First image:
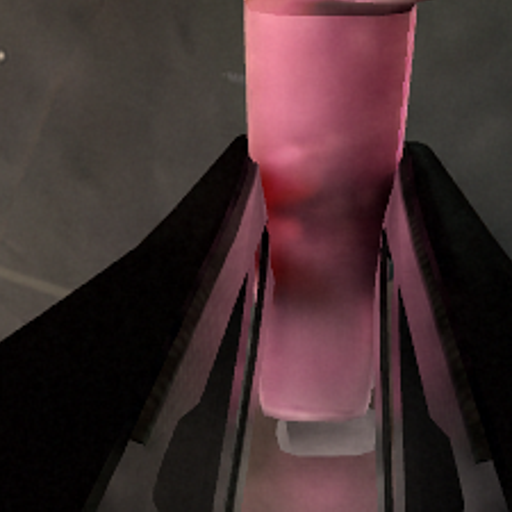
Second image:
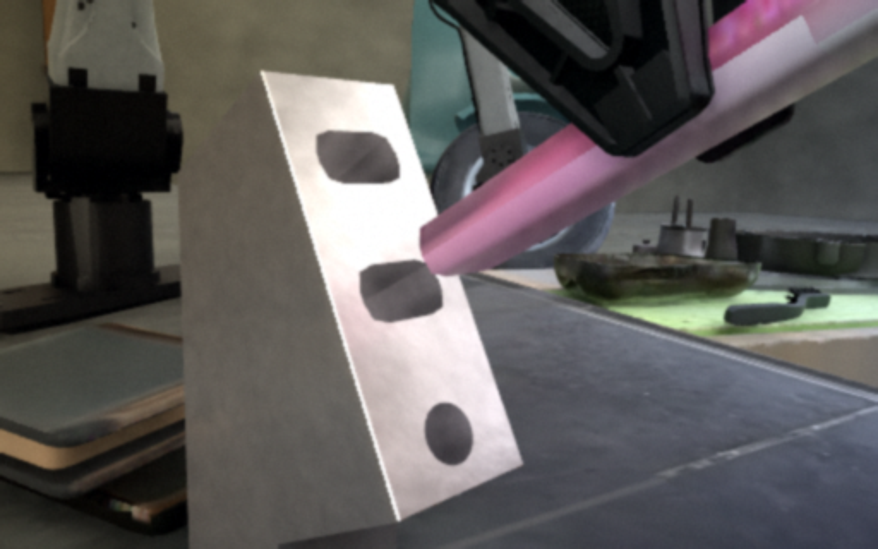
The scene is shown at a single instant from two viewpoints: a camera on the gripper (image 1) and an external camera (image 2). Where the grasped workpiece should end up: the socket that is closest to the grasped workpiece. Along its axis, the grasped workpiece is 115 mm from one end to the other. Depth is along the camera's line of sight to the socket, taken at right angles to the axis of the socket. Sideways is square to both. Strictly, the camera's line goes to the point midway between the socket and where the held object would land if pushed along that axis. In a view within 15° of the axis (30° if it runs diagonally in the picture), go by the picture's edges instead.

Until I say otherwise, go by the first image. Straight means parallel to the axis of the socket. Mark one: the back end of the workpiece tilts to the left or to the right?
right
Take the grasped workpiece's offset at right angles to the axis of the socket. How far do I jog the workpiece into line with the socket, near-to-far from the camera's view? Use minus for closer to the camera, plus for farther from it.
+2 mm
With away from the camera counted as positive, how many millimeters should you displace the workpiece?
2 mm
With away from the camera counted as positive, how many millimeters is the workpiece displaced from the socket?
-2 mm
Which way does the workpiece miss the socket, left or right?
left
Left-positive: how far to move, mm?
-2 mm
